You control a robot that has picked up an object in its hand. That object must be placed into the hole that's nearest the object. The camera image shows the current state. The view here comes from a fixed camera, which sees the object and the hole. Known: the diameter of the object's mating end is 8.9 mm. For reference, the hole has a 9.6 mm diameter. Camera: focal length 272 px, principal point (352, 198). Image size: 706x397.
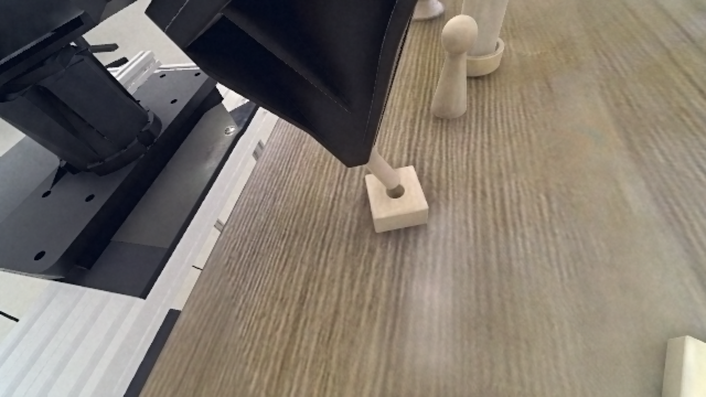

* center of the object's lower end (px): (393, 183)
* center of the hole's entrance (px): (395, 190)
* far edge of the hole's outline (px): (394, 183)
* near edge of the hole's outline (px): (395, 198)
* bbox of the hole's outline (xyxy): [385, 183, 404, 197]
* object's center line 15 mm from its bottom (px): (376, 164)
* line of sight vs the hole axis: 36°
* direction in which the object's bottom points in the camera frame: [0.64, 0.58, 0.51]
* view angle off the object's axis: 56°
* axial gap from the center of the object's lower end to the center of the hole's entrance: 6.1 mm
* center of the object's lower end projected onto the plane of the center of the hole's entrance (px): (394, 190)

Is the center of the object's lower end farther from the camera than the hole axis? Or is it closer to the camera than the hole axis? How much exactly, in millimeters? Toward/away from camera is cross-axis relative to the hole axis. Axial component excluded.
0.2 mm farther

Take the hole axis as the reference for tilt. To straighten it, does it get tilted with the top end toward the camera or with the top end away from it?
Top toward

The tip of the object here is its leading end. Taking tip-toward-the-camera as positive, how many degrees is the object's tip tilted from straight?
11 degrees

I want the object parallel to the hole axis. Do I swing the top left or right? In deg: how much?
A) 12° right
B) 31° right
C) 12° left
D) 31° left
B

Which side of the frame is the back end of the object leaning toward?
Left
